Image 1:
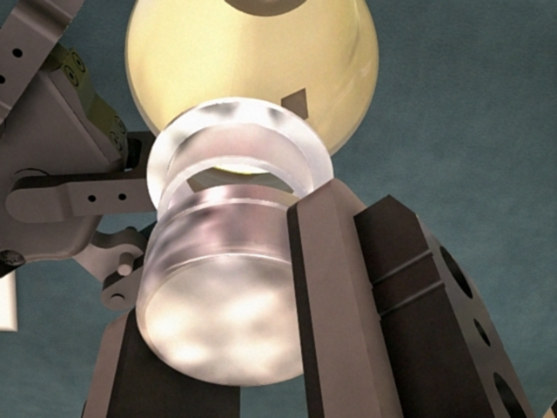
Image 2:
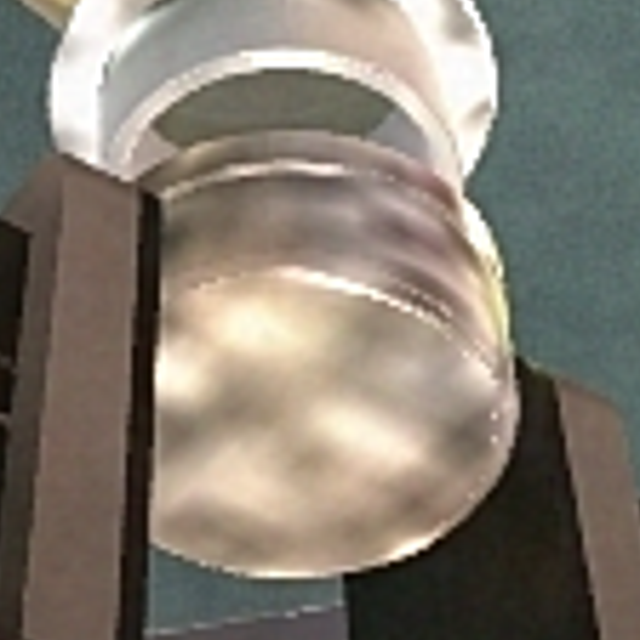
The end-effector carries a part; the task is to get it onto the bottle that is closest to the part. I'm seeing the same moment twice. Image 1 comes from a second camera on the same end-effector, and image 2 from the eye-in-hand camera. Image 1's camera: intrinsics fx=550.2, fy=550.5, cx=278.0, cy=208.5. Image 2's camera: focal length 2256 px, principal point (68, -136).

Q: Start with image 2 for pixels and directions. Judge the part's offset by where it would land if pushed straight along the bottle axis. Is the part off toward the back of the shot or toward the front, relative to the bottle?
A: Toward the back

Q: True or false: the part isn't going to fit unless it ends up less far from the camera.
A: True
